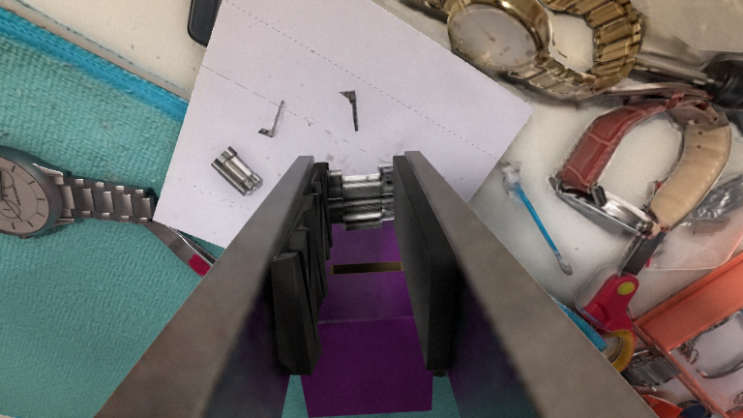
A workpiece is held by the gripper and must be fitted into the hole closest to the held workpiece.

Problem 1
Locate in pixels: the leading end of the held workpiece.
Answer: (363, 229)

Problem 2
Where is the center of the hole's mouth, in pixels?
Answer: (367, 267)

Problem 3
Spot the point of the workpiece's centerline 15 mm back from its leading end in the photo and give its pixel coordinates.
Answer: (360, 170)

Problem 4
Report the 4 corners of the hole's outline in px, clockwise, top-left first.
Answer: (333, 265), (400, 261), (402, 270), (331, 274)

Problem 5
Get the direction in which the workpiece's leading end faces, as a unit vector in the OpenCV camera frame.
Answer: [0.03, 0.98, 0.22]

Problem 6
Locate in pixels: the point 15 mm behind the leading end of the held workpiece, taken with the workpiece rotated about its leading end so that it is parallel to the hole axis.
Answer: (359, 173)

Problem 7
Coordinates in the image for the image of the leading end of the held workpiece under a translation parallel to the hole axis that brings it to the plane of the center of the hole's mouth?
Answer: (365, 268)

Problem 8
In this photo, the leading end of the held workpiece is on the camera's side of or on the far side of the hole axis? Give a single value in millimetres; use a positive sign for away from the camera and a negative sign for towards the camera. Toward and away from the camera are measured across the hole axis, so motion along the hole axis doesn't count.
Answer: -0.2

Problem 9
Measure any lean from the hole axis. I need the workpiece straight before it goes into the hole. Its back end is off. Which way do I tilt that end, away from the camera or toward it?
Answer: Toward the camera.

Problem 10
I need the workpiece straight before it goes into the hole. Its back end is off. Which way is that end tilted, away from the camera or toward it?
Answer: Away from the camera.

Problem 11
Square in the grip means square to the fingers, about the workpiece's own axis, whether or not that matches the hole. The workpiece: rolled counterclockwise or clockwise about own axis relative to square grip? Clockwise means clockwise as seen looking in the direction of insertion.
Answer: counterclockwise

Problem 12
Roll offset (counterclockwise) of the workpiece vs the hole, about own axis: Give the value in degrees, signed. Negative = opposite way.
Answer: +16

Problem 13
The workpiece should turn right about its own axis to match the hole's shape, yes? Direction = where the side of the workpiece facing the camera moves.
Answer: no
